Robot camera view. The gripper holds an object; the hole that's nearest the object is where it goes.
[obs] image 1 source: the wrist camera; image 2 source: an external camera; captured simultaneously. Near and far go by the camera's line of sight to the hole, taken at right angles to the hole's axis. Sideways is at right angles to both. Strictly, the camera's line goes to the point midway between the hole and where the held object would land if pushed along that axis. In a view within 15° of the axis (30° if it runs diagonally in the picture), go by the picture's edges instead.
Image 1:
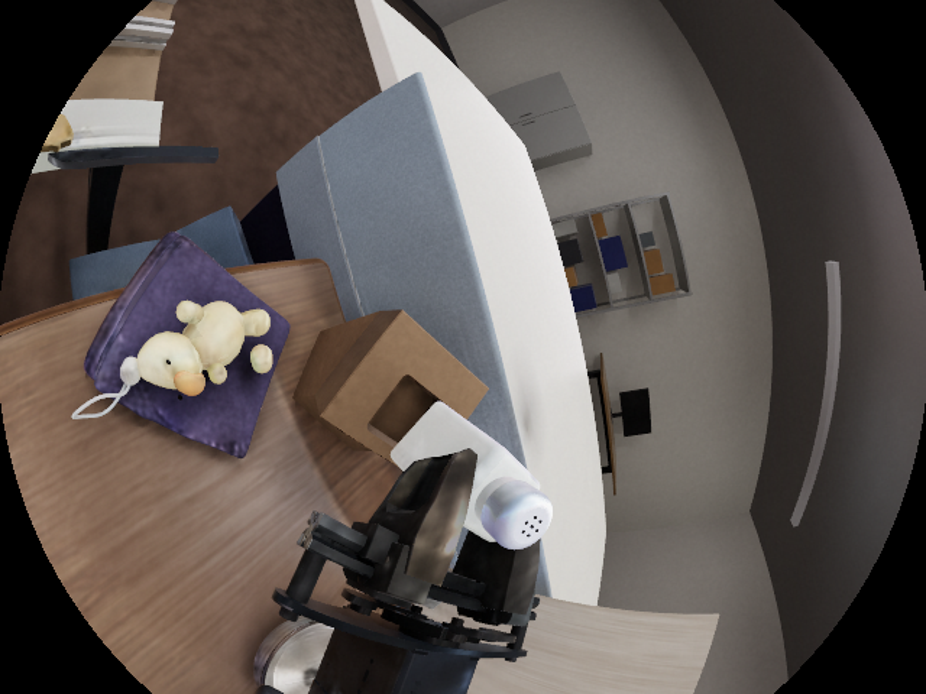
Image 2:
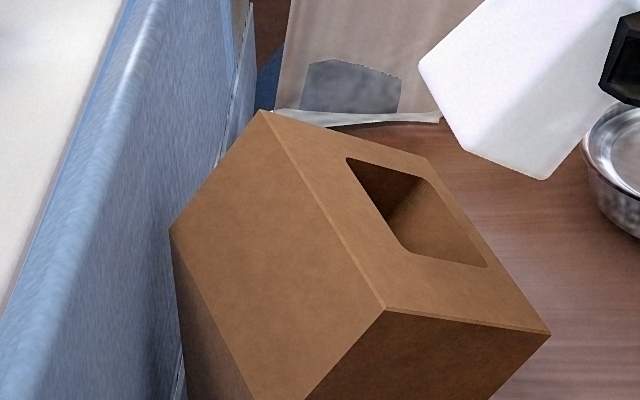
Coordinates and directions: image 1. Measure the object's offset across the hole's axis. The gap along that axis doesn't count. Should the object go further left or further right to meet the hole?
left
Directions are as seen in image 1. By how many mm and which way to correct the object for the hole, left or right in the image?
3 mm left
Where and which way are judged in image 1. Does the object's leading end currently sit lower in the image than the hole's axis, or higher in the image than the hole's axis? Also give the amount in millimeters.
lower, 6 mm
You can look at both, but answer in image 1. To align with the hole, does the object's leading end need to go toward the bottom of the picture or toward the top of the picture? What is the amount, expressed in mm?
up, 6 mm
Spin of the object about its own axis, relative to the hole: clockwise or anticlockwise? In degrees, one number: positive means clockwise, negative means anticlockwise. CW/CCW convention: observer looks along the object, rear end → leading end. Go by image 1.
6
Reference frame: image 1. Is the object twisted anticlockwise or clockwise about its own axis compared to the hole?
clockwise
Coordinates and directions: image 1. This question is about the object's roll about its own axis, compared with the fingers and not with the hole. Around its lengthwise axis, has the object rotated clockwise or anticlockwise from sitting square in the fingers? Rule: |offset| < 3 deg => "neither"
clockwise
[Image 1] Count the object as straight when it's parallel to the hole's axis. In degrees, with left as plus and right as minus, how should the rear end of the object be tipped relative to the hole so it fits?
-3°
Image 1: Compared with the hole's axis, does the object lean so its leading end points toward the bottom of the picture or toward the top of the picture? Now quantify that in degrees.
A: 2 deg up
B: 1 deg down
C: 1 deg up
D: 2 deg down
D
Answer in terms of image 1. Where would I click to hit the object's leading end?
(436, 447)
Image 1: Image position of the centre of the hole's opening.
(410, 419)
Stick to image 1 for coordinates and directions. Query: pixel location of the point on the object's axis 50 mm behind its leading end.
(488, 492)
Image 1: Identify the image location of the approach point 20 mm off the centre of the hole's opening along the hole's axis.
(424, 430)
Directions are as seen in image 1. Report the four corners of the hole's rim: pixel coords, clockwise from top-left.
(406, 372), (453, 409), (415, 461), (364, 428)
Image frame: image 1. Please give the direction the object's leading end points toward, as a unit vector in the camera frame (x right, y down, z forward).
[-0.44, -0.06, 0.90]
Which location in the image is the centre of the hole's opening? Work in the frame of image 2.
(417, 212)
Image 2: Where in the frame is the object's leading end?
(477, 126)
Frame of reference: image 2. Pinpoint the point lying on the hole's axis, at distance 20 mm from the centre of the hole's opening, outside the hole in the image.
(461, 161)
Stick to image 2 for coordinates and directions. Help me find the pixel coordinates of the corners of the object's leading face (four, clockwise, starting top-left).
(411, 66), (492, 103), (543, 186), (461, 152)
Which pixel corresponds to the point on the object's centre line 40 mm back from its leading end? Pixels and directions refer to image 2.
(578, 20)
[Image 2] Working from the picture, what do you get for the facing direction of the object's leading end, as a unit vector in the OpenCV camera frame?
[-0.61, 0.66, 0.44]
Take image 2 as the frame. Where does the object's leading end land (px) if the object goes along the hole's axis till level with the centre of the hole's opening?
(414, 199)
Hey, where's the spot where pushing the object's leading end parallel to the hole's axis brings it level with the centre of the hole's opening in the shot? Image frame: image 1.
(415, 428)
